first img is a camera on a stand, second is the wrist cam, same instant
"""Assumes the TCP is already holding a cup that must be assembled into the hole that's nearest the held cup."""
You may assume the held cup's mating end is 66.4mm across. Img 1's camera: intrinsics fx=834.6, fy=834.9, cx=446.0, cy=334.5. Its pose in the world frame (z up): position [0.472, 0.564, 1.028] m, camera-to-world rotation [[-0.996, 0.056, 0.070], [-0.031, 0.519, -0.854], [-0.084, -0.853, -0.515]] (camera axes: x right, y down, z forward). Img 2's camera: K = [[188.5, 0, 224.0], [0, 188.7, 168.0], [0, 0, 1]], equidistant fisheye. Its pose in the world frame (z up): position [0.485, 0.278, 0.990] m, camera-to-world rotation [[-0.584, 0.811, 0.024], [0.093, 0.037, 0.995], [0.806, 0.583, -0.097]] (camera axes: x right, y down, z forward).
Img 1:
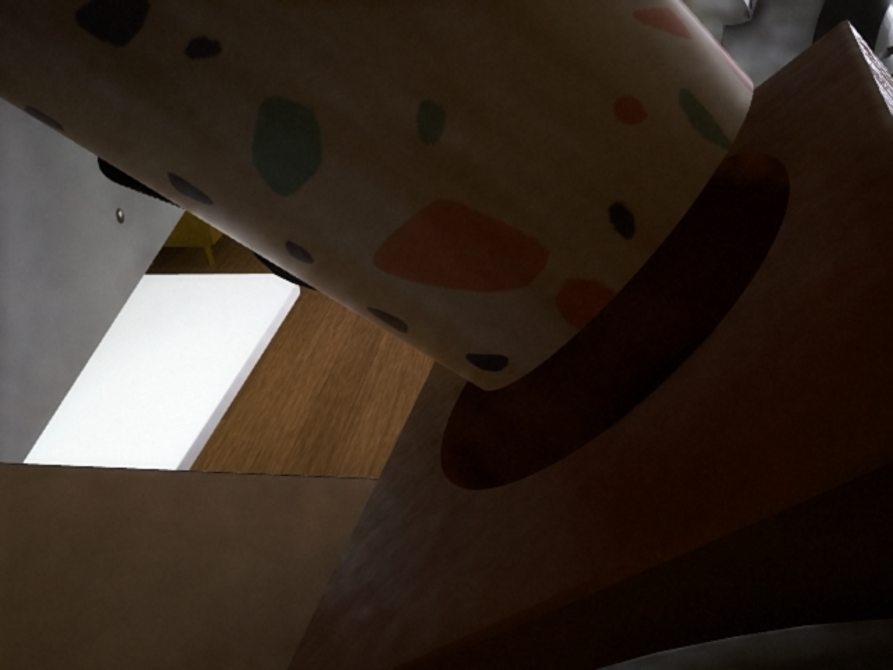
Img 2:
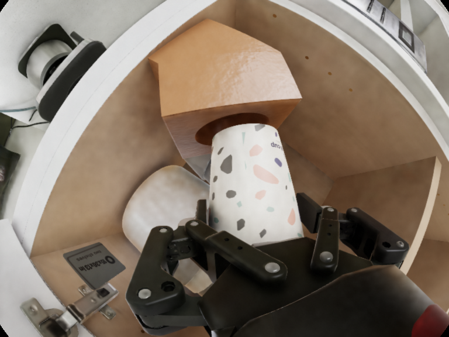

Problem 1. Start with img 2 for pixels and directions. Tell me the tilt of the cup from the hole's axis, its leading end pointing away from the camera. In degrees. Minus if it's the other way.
3
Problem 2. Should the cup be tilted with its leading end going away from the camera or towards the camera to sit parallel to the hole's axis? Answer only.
towards
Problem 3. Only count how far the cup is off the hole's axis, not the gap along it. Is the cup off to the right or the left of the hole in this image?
The right
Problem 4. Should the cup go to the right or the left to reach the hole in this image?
The left
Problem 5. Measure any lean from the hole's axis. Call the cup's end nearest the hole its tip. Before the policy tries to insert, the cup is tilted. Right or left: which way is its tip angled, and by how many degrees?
Right, 7 degrees
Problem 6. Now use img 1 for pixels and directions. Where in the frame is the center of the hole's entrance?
(595, 313)
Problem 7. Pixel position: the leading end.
(604, 236)
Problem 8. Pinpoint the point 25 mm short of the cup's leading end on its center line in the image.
(476, 131)
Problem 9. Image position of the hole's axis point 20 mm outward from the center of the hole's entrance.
(508, 226)
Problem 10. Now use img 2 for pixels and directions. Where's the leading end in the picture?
(245, 138)
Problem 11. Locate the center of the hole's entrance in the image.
(232, 131)
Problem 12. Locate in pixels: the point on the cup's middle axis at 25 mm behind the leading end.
(248, 164)
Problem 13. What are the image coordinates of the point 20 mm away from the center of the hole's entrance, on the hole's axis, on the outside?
(237, 152)
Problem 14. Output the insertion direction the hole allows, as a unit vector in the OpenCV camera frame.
[-0.21, -0.96, 0.19]
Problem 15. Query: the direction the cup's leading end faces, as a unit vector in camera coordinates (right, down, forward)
[-0.08, -0.97, 0.23]
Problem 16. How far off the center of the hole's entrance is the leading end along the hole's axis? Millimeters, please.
8.9 mm
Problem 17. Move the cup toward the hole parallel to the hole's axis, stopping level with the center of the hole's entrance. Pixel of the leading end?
(243, 129)
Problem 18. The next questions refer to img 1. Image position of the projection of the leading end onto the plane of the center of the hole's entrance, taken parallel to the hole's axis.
(642, 275)
